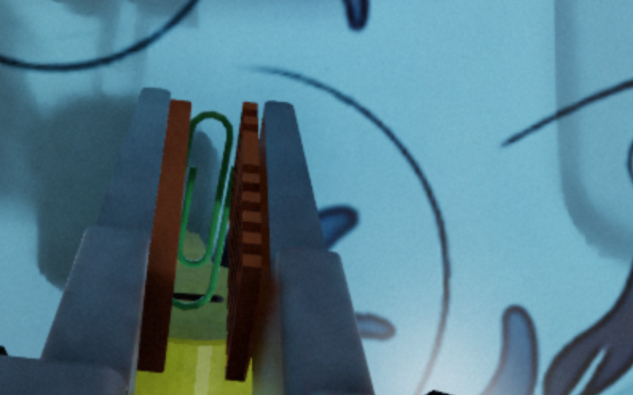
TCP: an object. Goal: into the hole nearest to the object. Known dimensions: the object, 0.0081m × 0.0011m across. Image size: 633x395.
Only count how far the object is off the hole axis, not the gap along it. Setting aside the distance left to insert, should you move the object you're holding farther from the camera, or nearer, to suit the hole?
Farther
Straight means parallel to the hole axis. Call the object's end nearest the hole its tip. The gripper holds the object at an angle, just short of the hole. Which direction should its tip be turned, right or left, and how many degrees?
Right, 5 degrees
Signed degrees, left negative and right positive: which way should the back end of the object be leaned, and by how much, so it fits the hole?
-5°
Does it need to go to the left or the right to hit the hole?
right
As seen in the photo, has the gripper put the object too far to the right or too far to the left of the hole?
It has put it too far to the left.
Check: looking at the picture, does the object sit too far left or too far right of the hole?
Too far left
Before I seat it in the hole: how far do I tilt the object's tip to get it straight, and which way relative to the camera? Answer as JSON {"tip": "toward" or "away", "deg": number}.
{"tip": "away", "deg": 3}
